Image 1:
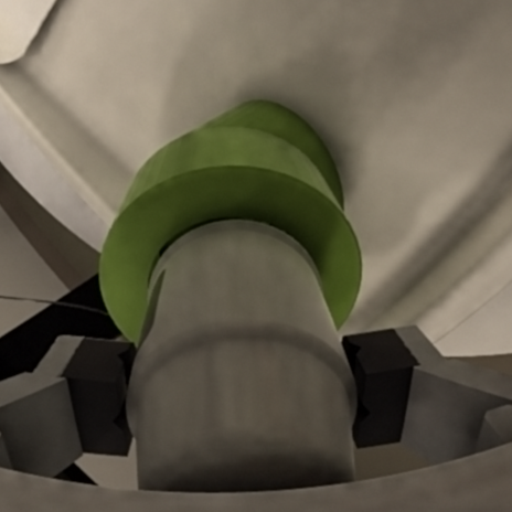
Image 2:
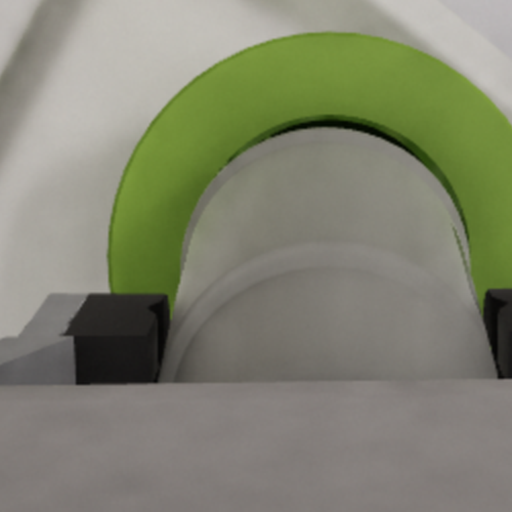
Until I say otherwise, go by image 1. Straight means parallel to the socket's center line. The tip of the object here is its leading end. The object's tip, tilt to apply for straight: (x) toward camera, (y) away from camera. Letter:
x

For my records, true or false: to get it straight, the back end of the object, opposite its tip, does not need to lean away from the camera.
False

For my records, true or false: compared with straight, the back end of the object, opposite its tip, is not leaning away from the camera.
True

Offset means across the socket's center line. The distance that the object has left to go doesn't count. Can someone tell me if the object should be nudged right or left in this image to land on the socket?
It should be nudged left.

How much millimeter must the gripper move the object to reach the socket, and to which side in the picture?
0.9 mm to the left

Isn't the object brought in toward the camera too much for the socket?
Yes

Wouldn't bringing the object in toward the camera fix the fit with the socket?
No

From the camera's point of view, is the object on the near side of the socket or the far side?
The near side.
